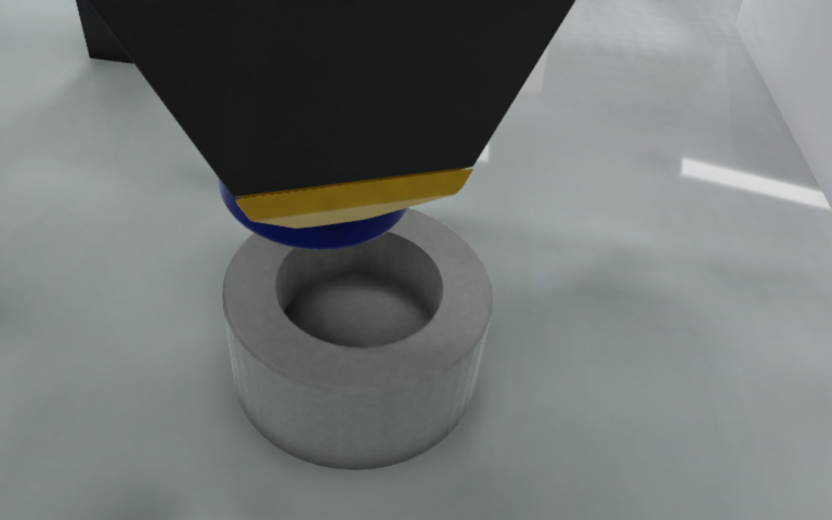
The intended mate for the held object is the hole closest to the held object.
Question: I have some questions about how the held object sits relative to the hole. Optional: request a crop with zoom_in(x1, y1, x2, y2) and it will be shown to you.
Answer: zoom_in(160, 100, 580, 520)
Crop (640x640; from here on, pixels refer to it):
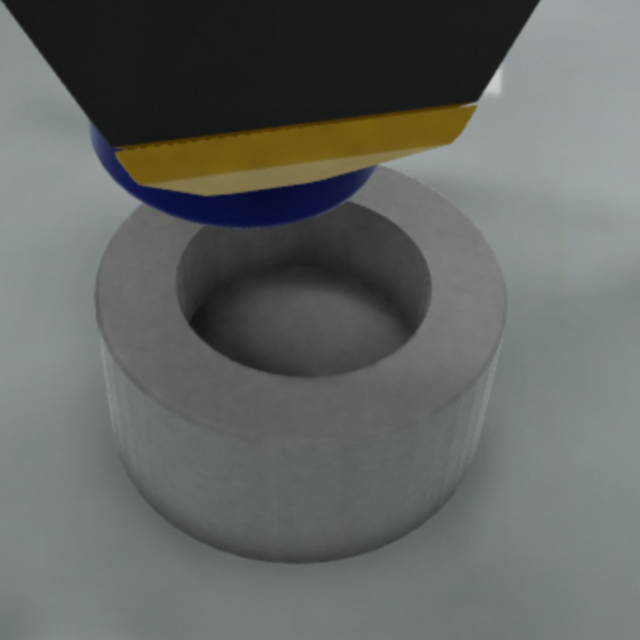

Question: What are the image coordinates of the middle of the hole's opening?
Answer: [305, 278]

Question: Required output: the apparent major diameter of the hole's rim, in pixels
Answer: 256

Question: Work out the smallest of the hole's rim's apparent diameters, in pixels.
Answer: 182

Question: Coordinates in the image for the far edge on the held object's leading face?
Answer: [244, 53]

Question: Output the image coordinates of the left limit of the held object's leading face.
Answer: [92, 127]

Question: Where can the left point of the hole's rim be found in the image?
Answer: [175, 276]

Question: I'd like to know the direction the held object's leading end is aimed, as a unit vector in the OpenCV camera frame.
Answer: [-0.13, 0.71, 0.69]

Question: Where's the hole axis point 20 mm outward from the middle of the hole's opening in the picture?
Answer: [309, 192]

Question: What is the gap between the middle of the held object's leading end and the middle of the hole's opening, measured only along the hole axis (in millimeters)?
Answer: 33.0

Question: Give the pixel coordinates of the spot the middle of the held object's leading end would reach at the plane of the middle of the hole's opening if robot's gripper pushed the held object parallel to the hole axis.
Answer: [240, 287]

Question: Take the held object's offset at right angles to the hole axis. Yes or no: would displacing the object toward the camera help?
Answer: No

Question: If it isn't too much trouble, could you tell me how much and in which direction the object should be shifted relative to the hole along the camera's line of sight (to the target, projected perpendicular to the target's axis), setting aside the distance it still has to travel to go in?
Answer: 2.4 mm away from the camera

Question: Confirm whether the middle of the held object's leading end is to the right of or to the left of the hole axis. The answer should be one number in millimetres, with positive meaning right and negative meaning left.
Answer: -11.0

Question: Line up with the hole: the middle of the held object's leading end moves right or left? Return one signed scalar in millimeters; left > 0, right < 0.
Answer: -11.0

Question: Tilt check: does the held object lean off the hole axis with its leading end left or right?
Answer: Left

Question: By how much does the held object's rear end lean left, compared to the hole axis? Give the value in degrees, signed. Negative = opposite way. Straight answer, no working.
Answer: -3
